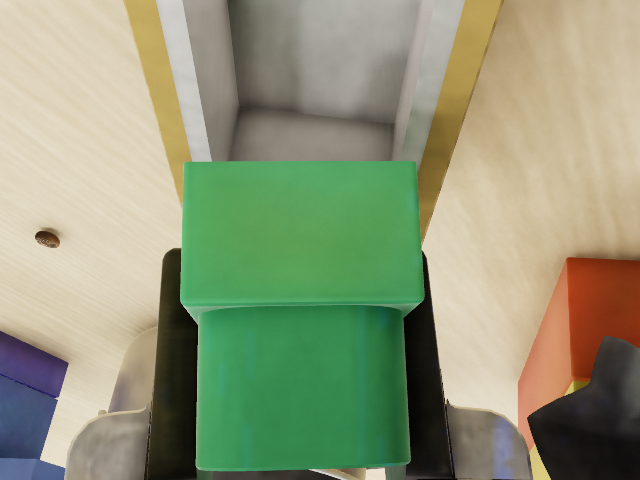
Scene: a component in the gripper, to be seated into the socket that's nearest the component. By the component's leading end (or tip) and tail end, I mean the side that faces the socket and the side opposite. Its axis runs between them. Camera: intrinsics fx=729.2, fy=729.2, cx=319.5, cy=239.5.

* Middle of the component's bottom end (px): (295, 225)
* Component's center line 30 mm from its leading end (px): (298, 402)
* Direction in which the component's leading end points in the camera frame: [-0.02, -0.97, 0.25]
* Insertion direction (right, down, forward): [0.12, -0.88, 0.46]
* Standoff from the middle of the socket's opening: 11 mm
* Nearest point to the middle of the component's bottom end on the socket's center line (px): (294, 162)
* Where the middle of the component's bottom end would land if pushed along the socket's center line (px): (303, 174)

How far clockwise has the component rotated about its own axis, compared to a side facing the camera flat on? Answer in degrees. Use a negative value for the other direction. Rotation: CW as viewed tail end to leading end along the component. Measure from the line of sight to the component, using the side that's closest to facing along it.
+2

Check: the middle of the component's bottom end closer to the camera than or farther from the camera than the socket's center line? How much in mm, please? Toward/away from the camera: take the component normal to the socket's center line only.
Farther, 19 mm

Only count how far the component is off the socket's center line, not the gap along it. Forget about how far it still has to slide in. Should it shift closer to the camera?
Yes

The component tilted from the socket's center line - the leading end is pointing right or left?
Left

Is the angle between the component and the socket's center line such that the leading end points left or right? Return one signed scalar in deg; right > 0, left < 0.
-9

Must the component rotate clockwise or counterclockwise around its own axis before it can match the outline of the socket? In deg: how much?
Counterclockwise, 2°

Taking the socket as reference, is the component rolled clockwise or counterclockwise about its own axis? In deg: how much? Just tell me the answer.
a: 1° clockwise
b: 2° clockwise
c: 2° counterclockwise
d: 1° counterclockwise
b

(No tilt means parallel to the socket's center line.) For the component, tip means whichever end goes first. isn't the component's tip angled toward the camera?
yes

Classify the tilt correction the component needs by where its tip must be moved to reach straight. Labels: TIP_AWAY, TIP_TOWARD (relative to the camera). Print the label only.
TIP_AWAY
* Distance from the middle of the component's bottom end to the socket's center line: 20 mm
